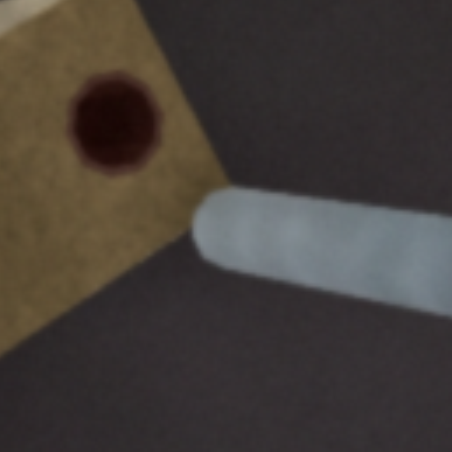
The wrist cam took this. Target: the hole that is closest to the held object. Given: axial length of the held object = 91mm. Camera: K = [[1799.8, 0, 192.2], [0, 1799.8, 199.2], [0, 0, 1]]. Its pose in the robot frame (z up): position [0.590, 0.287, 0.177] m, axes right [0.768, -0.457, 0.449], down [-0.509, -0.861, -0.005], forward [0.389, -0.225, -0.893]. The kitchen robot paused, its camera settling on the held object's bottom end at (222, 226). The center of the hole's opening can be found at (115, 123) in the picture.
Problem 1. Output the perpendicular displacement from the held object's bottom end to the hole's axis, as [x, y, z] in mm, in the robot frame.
[-3.6, 11.4, 0.0]

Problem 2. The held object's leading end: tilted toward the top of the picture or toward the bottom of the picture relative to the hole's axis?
up

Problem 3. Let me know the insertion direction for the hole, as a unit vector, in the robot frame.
[0.00, 0.00, -1.00]

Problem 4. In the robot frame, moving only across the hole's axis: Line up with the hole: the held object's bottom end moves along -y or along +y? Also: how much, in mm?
11 mm +y

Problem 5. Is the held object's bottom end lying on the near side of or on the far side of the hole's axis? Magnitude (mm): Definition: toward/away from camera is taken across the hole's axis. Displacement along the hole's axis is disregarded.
9 mm to the far side

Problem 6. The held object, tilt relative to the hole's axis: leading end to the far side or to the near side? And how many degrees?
4 degrees to the near side
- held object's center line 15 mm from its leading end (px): (331, 245)
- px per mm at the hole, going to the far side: 11.8
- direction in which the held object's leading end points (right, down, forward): [-0.51, -0.08, 0.86]
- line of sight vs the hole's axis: 24 degrees
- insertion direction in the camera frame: [-0.45, 0.00, 0.89]
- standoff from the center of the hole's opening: 1 mm
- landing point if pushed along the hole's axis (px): (217, 226)
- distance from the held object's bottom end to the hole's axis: 12 mm
